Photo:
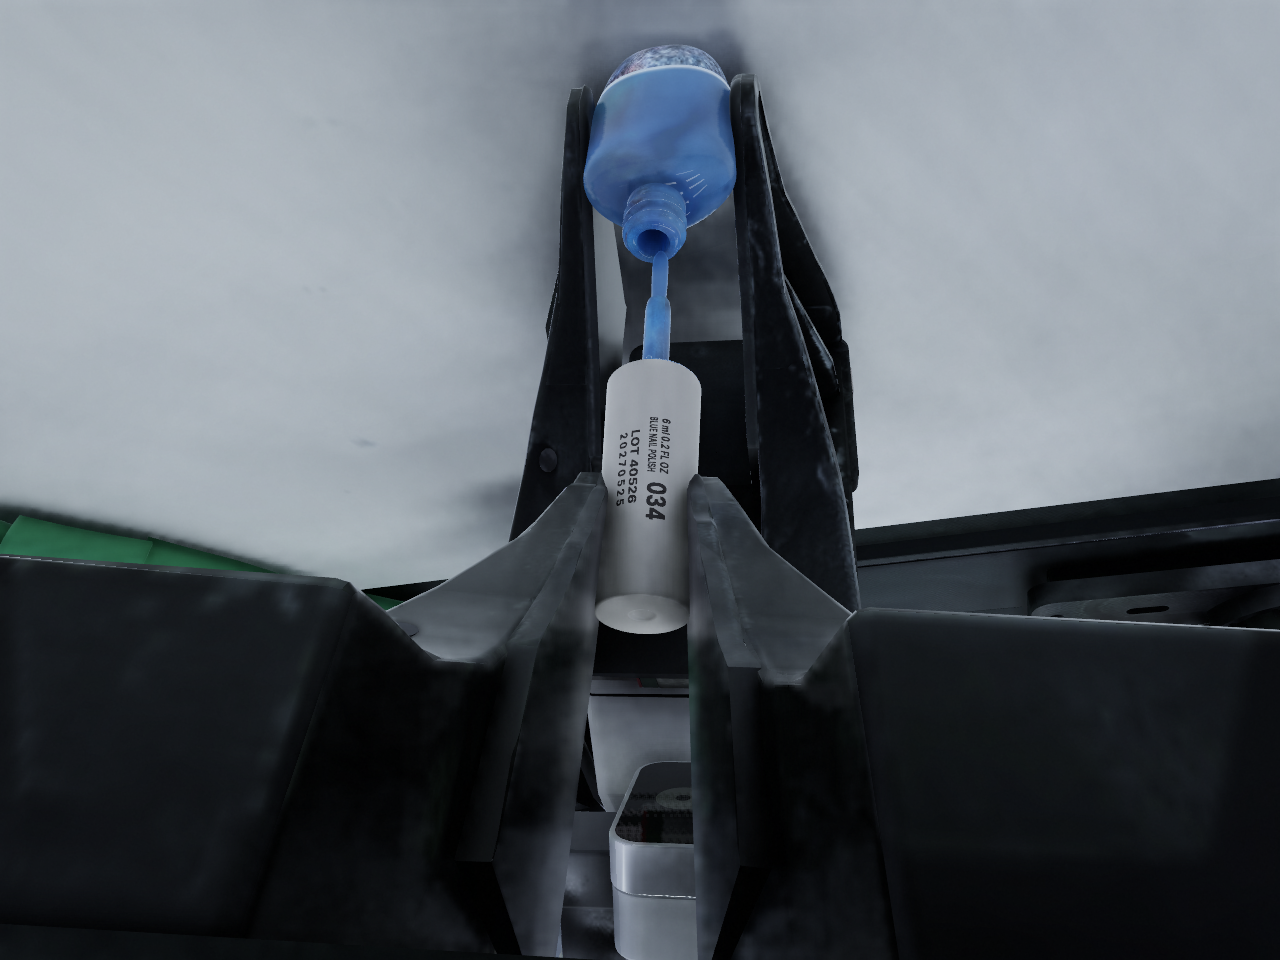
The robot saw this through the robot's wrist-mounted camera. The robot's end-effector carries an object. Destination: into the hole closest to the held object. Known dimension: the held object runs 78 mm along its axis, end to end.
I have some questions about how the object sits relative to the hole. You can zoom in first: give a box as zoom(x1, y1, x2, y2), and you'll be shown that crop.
zoom(580, 190, 740, 350)
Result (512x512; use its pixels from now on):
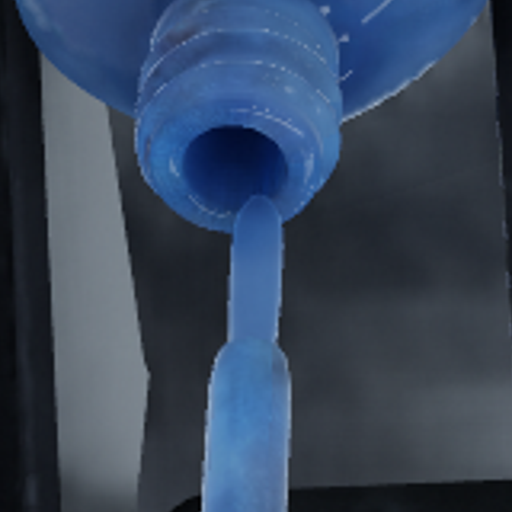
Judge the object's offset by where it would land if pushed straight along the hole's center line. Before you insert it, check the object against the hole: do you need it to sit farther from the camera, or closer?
Closer
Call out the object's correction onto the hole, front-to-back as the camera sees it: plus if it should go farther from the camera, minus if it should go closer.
-2 mm
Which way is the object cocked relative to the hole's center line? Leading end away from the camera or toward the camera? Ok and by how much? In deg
Toward, 1.0°
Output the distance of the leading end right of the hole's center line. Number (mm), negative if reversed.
2
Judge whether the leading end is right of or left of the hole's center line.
Right
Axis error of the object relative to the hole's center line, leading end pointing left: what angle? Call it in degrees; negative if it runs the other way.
0.6
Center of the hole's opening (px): (234, 168)
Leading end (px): (259, 202)
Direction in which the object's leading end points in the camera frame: [0.05, -0.84, 0.54]
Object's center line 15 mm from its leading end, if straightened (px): (247, 377)
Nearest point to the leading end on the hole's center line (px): (234, 171)
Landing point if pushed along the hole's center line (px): (259, 200)
